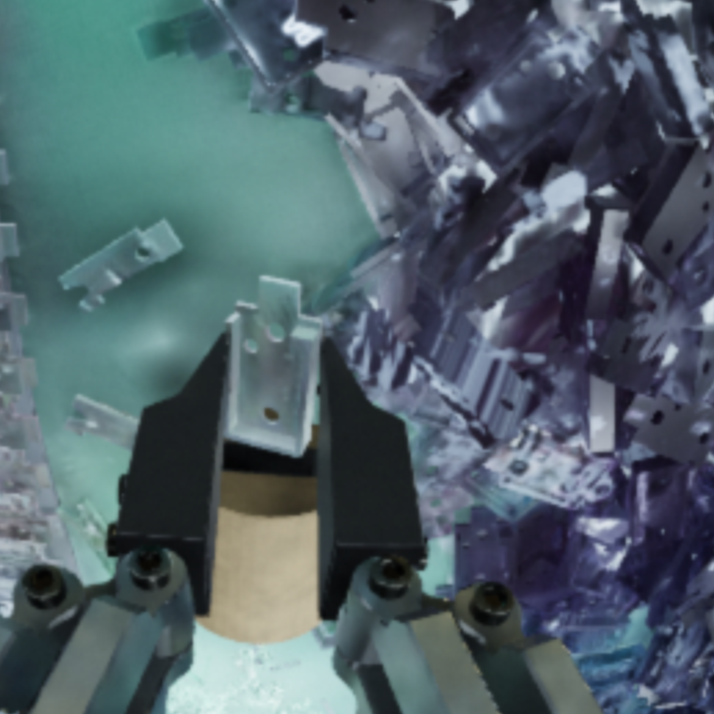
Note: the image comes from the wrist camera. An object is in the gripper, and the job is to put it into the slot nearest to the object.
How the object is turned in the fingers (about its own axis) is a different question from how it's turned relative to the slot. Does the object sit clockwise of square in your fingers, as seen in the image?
Yes

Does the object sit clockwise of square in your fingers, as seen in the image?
Yes

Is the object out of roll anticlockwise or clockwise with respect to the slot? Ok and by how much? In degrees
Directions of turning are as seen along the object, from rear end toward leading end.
19° clockwise

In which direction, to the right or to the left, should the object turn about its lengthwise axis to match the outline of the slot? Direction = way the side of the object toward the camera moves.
right

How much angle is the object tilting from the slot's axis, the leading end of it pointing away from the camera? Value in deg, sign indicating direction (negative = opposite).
2

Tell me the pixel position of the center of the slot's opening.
(266, 459)

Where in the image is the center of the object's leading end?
(266, 440)

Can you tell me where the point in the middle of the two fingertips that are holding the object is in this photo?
(272, 341)

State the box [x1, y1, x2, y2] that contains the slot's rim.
[216, 443, 316, 475]

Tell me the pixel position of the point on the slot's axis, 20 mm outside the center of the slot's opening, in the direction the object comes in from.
(273, 384)

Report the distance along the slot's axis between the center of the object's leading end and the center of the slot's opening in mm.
6 mm

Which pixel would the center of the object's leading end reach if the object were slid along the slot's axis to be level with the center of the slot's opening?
(264, 461)

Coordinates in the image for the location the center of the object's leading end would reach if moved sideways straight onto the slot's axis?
(268, 438)
